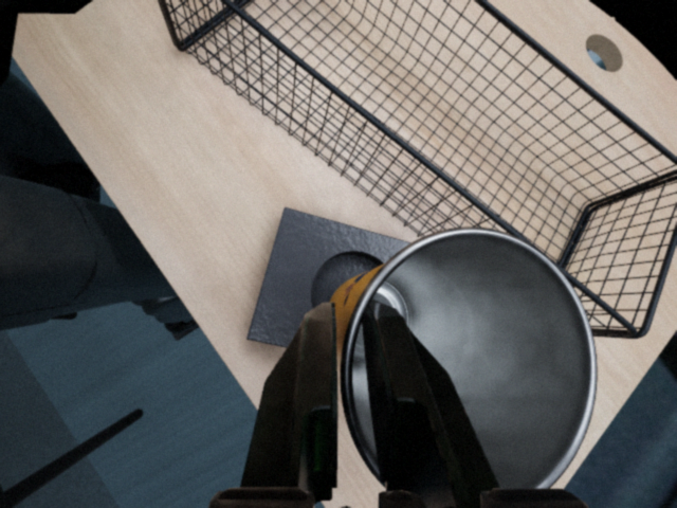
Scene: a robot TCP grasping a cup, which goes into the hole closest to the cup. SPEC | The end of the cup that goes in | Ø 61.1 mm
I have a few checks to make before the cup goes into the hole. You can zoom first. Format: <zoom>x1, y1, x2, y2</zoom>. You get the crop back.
<zoom>250, 150, 550, 450</zoom>
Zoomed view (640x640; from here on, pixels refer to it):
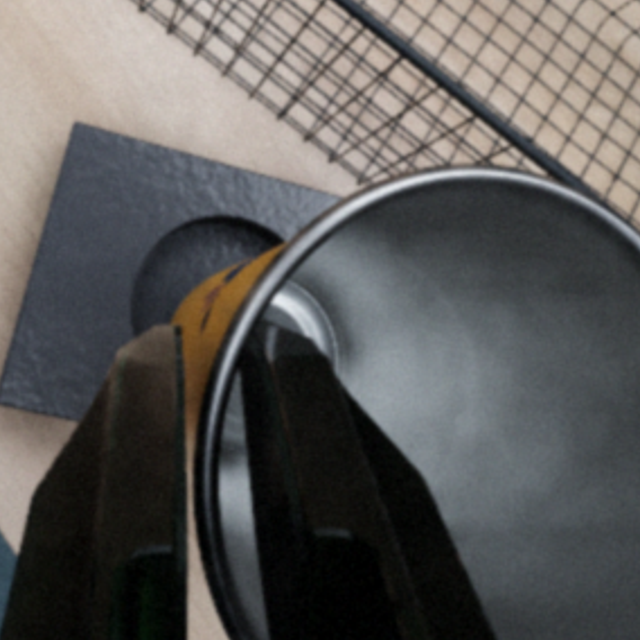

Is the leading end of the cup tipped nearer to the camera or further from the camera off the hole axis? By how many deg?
further, 2 deg

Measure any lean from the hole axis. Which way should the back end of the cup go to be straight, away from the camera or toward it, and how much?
Away from the camera, 2 degrees.

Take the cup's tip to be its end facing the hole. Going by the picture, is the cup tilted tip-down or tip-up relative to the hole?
tip-up

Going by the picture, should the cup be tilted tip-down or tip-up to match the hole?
tip-down

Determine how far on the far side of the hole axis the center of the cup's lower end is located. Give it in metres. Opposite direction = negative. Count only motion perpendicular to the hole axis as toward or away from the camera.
0.0044

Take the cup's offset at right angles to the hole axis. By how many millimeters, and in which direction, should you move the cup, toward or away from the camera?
4.4 mm toward the camera

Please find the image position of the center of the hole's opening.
(226, 309)

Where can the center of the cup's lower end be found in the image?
(254, 360)

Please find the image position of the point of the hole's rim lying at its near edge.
(131, 326)

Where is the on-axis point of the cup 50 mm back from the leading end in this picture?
(317, 388)

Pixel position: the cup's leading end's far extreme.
(340, 344)

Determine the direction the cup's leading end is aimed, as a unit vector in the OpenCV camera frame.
[-0.20, 0.08, 0.98]

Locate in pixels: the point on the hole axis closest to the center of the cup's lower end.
(230, 308)

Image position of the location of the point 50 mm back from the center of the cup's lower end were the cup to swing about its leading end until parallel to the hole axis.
(317, 357)

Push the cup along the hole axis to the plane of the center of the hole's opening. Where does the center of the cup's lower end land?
(250, 360)
